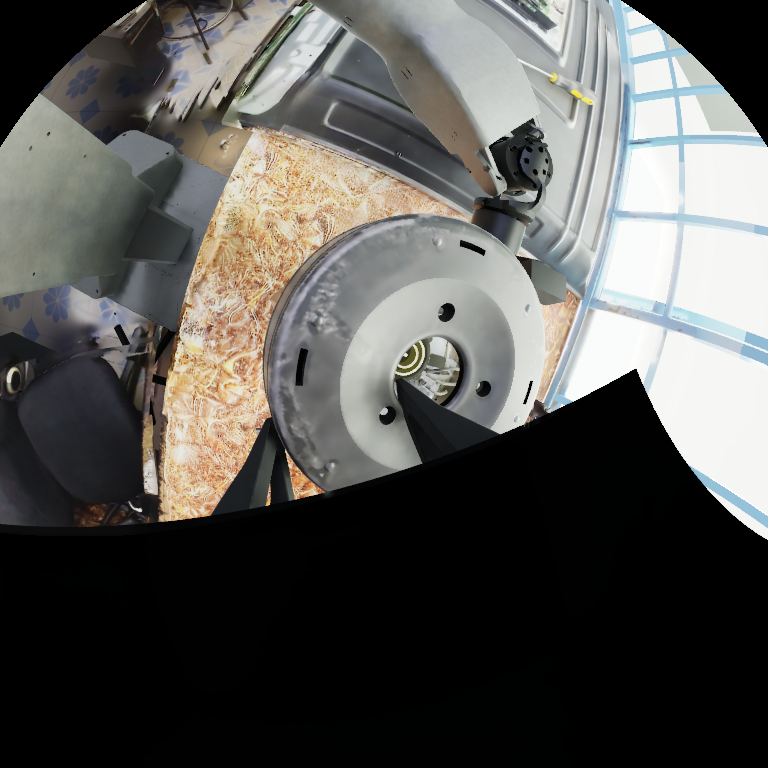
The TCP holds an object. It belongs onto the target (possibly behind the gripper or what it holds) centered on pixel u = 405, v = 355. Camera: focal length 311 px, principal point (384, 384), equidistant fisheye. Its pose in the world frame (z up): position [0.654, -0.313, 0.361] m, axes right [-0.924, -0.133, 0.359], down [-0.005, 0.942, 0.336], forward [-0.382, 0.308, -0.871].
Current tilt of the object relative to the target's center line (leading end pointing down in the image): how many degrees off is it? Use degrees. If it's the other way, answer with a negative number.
+1

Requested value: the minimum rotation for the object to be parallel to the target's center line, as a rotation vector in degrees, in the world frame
[-1, 0, 0]

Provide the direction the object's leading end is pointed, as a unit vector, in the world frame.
[0.00, 0.02, -1.00]

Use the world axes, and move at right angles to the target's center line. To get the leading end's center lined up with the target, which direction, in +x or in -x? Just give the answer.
-x

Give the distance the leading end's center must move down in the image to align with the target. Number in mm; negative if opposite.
-0.2

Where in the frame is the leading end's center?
(411, 365)

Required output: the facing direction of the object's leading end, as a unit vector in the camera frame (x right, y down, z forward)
[-0.37, -0.32, 0.88]

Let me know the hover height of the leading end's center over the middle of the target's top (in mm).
18.9 mm

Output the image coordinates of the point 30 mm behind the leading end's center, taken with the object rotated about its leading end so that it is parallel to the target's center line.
(440, 384)

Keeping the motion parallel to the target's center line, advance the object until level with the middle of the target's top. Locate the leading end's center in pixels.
(397, 356)

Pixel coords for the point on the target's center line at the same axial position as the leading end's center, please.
(420, 363)
